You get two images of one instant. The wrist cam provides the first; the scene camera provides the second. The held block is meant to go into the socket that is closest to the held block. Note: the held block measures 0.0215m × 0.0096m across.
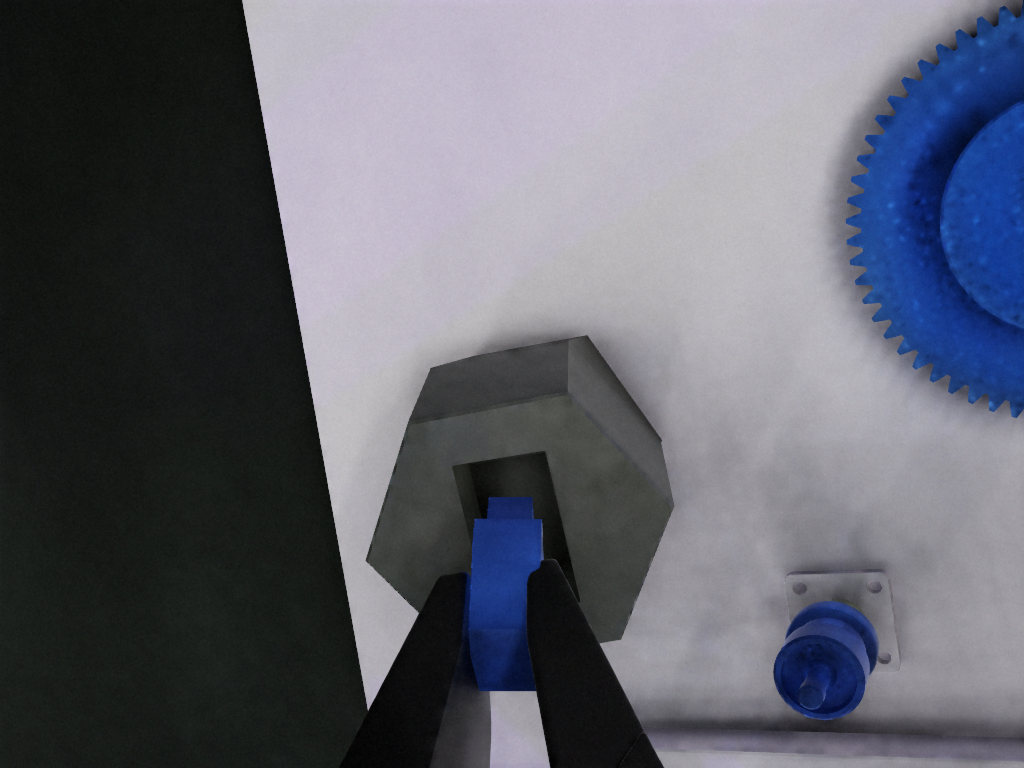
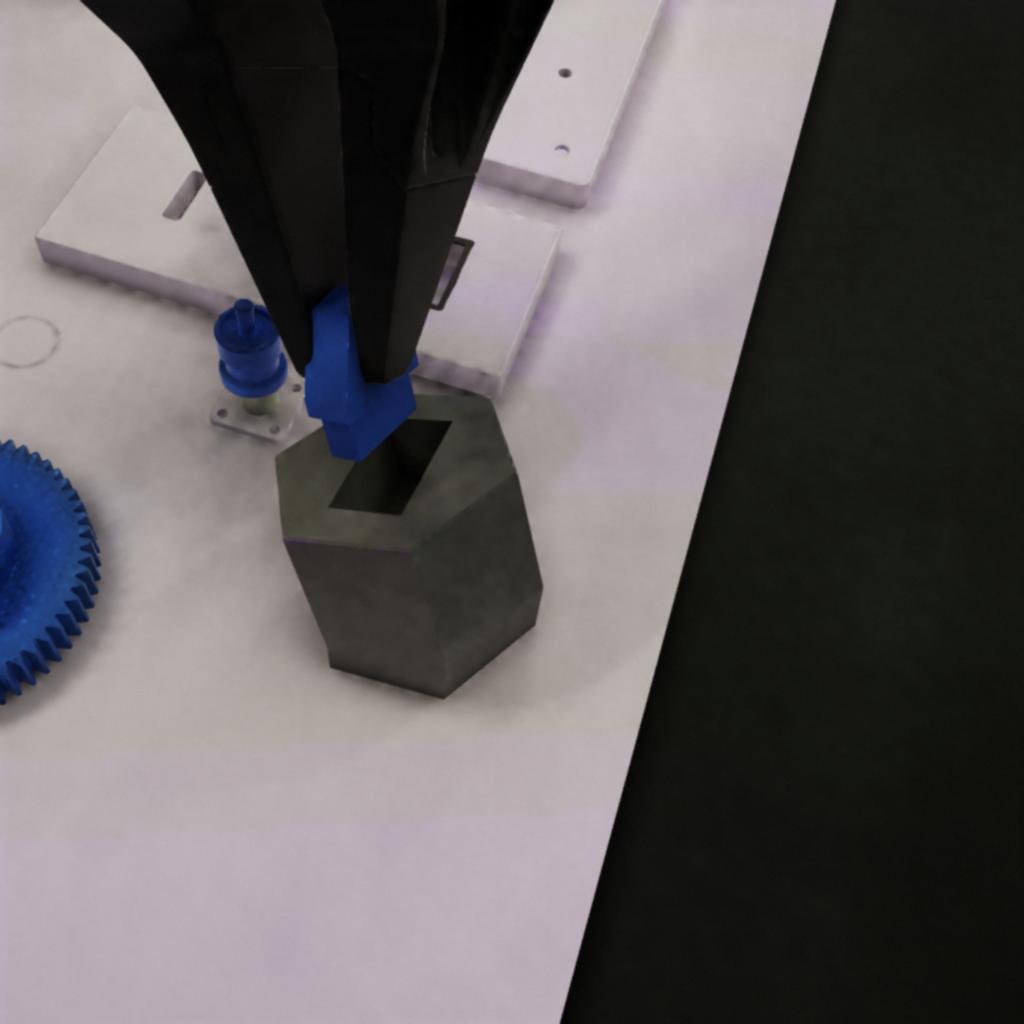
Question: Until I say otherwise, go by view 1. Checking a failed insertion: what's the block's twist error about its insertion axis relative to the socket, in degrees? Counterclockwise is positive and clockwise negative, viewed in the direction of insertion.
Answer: -10°
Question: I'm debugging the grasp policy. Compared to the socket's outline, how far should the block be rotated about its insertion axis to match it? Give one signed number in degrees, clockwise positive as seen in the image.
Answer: -10°
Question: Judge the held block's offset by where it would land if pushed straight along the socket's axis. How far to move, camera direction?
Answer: 1.5 mm away from the camera.
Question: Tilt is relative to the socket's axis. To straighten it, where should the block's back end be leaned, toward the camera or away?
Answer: It should be leaned toward the camera.
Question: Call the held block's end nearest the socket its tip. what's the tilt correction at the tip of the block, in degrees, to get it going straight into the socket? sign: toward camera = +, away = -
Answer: -6°
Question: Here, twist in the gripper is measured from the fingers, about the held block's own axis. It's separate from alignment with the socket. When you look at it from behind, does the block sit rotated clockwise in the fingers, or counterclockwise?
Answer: clockwise
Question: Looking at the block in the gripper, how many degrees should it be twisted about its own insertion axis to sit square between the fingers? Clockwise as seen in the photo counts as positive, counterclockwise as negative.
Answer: -9°
